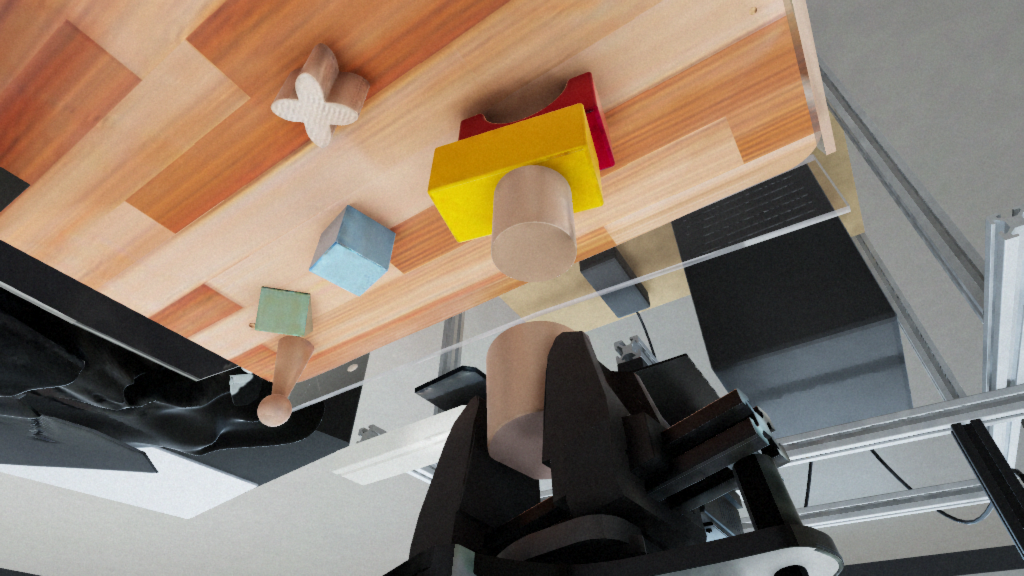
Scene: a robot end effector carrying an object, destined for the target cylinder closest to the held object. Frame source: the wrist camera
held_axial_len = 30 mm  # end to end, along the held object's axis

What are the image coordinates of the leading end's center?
[536, 357]
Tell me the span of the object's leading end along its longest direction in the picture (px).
101 px
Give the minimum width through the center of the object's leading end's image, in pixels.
70 px
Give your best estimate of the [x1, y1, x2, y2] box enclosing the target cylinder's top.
[490, 222, 577, 283]
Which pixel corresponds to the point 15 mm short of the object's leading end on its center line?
[541, 397]
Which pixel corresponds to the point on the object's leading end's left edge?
[486, 360]
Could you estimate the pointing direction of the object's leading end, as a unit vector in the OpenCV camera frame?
[-0.05, -0.62, 0.78]
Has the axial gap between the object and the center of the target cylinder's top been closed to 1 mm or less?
No
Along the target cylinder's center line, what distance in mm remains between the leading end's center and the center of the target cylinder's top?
38.4 mm
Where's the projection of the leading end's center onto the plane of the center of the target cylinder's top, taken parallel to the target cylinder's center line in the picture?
[534, 261]
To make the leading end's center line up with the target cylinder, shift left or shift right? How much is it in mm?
Left, 0.1 mm
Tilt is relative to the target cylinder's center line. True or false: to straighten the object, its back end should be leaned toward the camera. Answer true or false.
false
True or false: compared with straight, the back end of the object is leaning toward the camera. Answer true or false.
true
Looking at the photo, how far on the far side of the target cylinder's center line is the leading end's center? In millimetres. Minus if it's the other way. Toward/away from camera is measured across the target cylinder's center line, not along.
+3.1
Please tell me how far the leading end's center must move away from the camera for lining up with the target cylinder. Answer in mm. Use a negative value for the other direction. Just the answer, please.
-3.1
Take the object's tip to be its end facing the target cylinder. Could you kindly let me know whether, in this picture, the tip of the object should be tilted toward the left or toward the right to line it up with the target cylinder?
The tip should be tilted toward the right.
